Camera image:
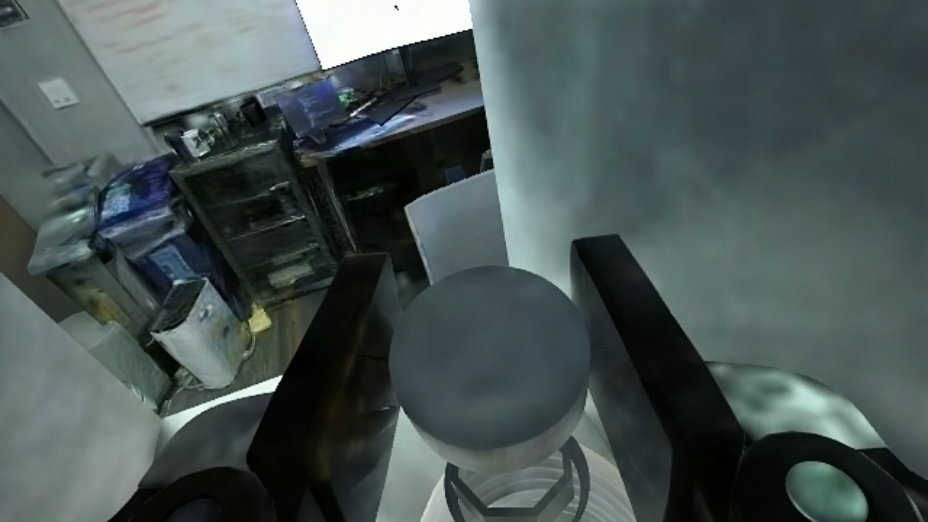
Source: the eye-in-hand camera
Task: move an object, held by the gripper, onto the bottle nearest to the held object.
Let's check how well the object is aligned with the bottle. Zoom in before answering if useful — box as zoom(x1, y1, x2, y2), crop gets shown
zoom(360, 222, 660, 522)
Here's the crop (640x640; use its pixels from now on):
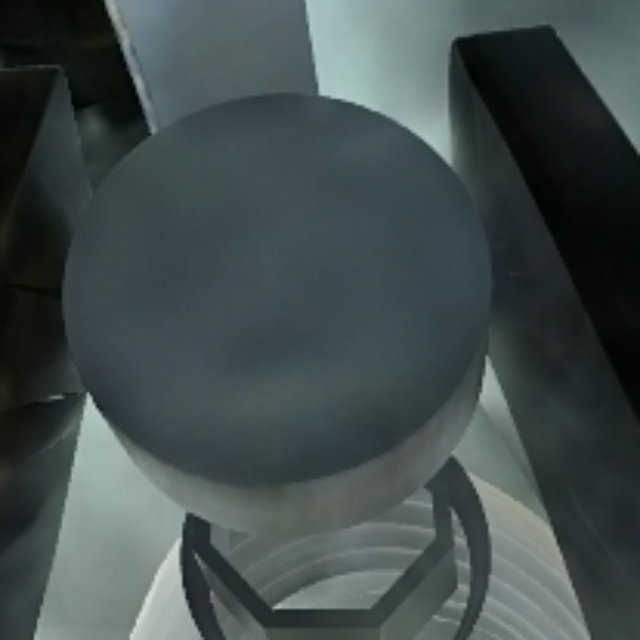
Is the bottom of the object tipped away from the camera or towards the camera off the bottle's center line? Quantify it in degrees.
11.8° away
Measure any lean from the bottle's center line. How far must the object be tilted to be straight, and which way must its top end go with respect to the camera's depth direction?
11.8 degrees, top end away from the camera
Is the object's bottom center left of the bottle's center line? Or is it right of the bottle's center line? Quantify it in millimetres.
0.5 mm right
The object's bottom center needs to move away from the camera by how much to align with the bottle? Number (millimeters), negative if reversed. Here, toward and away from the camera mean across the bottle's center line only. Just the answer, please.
-2.0
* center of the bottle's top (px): (319, 495)
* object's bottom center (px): (287, 333)
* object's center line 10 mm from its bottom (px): (272, 269)
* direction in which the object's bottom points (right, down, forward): [0.15, 0.60, 0.78]
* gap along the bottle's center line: 19.7 mm
